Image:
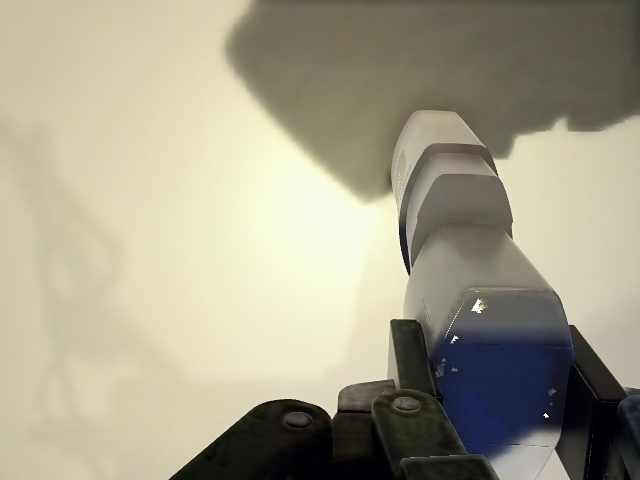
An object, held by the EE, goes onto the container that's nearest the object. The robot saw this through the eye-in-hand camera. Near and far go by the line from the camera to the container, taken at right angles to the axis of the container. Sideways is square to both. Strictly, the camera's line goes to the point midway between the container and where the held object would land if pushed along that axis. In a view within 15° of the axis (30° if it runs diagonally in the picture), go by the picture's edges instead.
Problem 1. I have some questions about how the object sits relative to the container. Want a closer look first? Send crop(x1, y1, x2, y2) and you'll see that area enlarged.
crop(240, 100, 620, 480)
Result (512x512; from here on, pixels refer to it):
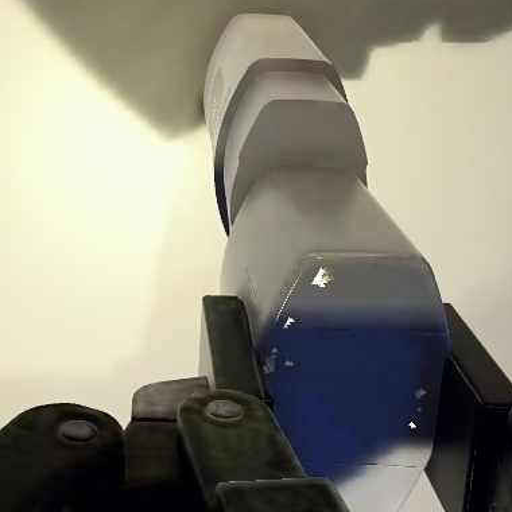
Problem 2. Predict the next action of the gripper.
Swing the object's back end 2.8 degrees left, pivoting on its leading end. Move the object 4.5 mm right and 13.9 mm toward the camera. Then slide it straight on.
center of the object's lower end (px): [297, 280]
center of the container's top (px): [298, 204]
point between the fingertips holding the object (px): [318, 352]
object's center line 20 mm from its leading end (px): [317, 326]
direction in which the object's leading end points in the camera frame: [0.01, -0.31, 0.95]
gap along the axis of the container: 1.9 mm
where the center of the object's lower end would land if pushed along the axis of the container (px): [296, 276]
